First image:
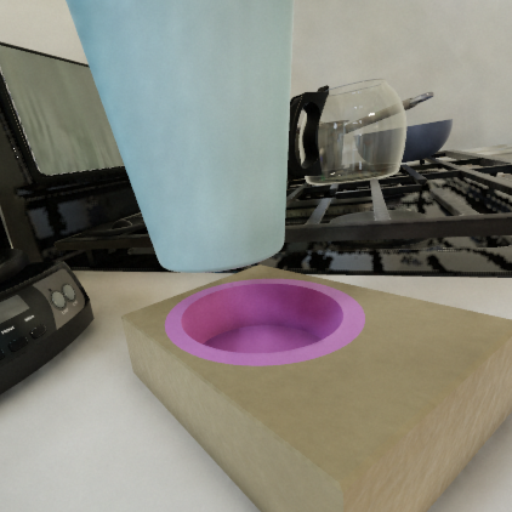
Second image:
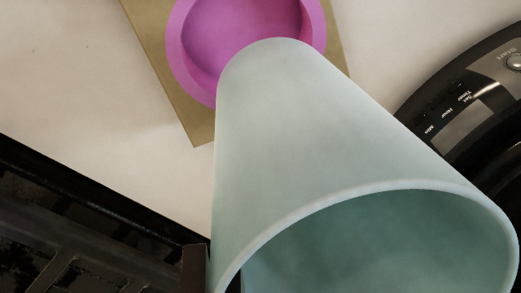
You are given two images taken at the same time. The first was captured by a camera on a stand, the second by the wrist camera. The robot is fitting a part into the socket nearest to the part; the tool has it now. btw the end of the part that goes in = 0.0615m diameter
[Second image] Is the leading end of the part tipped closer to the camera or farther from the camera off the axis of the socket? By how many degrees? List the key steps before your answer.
If it were straight, the part would be seen about 30° from end-on
It's seen about 31° from end-on
Its tail end leans 31 - 30 = 1° farther from the camera, so its leading end points closer to the camera
Answer: 1° closer
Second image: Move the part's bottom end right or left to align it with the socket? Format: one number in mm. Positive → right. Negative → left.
-4.2
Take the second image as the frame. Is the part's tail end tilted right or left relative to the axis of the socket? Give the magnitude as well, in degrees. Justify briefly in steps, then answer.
Leading end at (273, 90)
50 mm back along its center line: (298, 148)
If it were straight, that would be at (295, 148)
The difference has a component of 2.9 px right
At about 2.49 px/mm, that's 2.9 / 2.49 = 1.2 mm
Its tail end leans asin(1.2 / 50) = 1° that way, so its leading end points left
Answer: 1° right
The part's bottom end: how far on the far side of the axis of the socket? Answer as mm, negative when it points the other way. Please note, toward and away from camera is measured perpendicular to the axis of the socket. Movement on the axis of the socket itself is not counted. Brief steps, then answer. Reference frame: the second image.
The second image: leading end at (273, 90), socket at (247, 43)
The first image: leading end at (220, 253), socket at (256, 311)
Let g be the gap along the axis, d the offset away from the second image's camera, and s the offset to the right in the second image
s ≈ 4.2 mm
In the second image it looks 24.6 mm out along the axis: 0.41 g + 0.91 d - 0.02 s = 24.6
In the first image it looks 26.7 mm out along the axis: 0.9 g + 0.32 d - 0.28 s = 26.7
Solving: g = 25.4 mm, d = 15.7 mm
Answer: 15.7
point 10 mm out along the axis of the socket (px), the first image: (254, 290)
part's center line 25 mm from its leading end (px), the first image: (211, 198)
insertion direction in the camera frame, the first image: [0.16, 0.95, 0.26]
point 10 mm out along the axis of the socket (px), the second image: (250, 51)
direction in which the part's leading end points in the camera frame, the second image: [-0.18, -0.56, 0.81]
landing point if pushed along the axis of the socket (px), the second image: (264, 67)
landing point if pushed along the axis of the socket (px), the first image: (226, 304)
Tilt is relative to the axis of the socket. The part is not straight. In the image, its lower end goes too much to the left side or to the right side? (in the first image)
right
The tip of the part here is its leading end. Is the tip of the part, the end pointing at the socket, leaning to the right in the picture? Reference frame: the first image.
Yes
